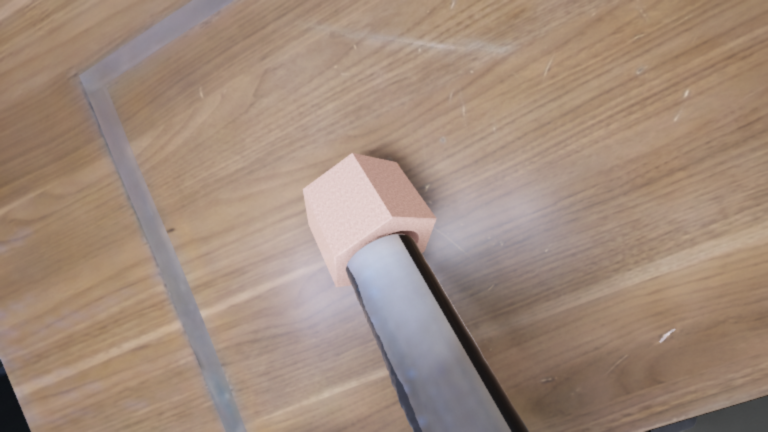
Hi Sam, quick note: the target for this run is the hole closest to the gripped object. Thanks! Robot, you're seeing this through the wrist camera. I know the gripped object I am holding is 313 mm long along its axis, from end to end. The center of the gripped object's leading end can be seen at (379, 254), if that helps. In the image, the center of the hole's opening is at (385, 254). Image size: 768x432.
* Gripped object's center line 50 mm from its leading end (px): (418, 328)
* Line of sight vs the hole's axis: 65.5 degrees
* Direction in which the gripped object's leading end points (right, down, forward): [-0.42, -0.75, 0.51]
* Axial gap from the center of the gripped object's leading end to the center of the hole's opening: 2 mm
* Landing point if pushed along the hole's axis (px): (378, 252)
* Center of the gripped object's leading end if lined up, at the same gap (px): (386, 256)

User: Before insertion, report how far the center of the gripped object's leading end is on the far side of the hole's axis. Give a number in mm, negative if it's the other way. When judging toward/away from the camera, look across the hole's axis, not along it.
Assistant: -7

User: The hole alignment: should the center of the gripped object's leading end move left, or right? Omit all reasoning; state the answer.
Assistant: Right

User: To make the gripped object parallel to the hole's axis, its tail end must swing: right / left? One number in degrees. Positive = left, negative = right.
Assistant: -1.5
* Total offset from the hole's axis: 8 mm
